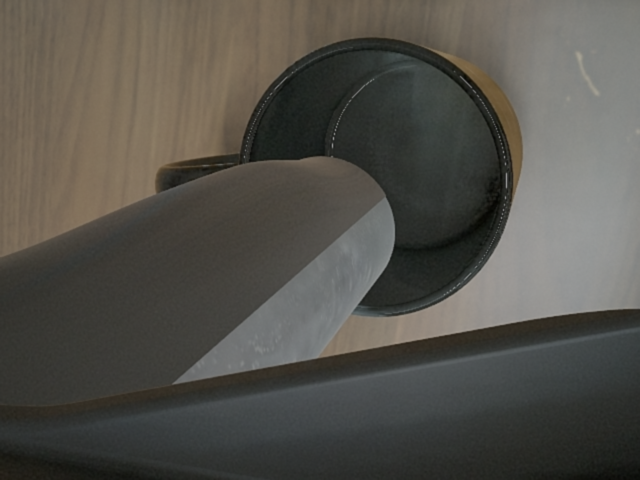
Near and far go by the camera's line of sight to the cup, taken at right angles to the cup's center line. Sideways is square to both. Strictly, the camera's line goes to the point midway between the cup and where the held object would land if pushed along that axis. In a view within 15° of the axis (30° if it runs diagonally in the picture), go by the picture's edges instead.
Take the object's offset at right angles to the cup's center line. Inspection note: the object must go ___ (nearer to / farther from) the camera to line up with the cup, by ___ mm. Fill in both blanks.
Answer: Nearer to, 15.7 mm
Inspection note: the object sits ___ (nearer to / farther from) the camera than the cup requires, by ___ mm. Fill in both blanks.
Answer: Farther from, 15.7 mm
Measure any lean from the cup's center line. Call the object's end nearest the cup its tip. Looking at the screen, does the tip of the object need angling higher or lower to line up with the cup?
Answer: Lower
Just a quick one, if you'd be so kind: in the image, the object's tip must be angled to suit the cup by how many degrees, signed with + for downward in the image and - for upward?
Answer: +2°
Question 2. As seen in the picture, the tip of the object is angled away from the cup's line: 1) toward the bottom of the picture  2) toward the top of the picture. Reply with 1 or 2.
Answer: 2
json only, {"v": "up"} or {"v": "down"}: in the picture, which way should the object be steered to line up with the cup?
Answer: {"v": "up"}
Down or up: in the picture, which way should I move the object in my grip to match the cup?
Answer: up
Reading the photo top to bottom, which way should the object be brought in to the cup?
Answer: Toward the top
